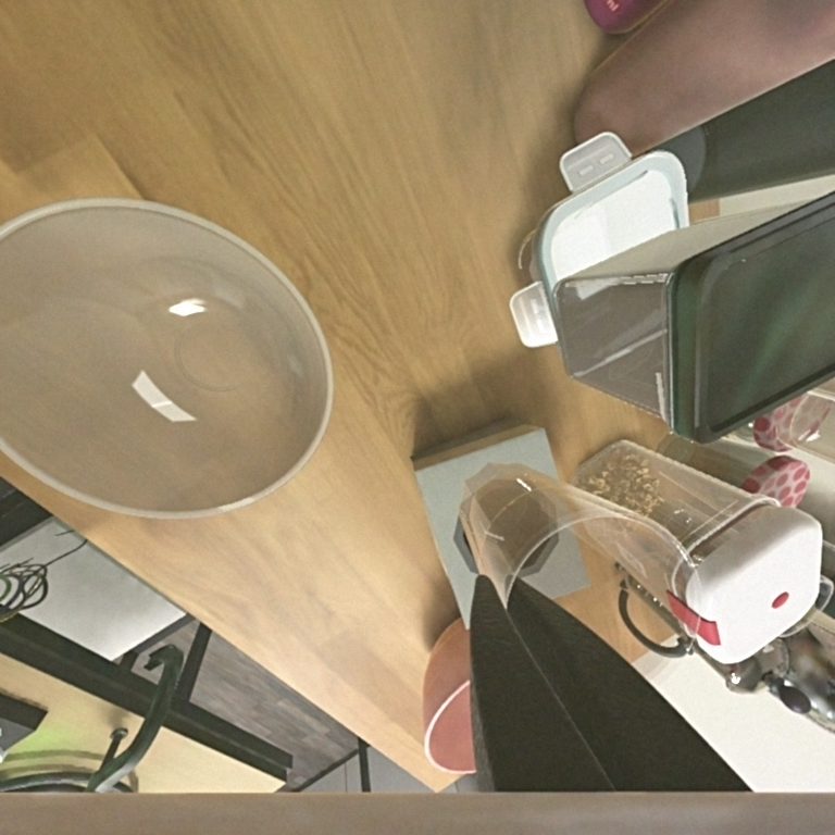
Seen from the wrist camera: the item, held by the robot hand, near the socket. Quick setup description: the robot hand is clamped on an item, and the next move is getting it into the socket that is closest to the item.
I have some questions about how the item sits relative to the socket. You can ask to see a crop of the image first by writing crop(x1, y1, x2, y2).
crop(390, 330, 670, 610)
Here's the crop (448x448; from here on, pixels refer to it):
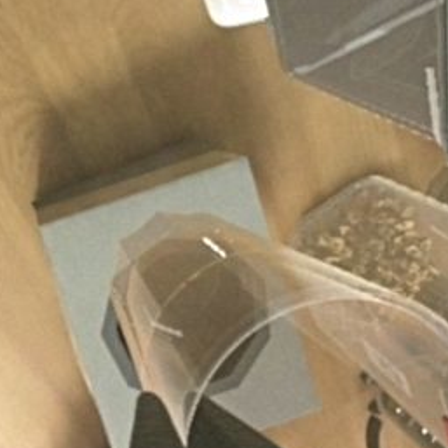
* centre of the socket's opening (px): (187, 321)
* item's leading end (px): (175, 274)
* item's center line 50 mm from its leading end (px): (213, 315)
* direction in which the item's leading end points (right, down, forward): [-0.06, -0.07, 1.00]
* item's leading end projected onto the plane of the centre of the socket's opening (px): (170, 270)

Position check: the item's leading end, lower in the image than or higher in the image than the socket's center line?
higher

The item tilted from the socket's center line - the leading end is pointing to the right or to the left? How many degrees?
0°
